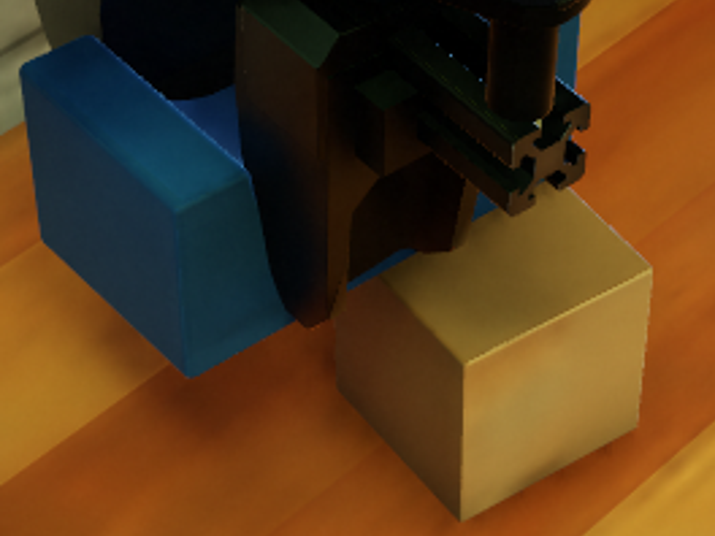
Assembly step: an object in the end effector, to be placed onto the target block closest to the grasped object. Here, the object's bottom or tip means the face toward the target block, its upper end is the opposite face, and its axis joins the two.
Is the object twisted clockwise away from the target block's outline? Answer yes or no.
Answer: No
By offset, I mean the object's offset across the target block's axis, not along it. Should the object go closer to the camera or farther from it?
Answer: Closer
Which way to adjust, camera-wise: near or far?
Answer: Near.
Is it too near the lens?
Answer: No
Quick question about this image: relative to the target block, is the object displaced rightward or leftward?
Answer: It's displaced leftward.
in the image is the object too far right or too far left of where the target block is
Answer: too far left
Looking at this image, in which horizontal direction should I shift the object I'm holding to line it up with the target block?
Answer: To the right.
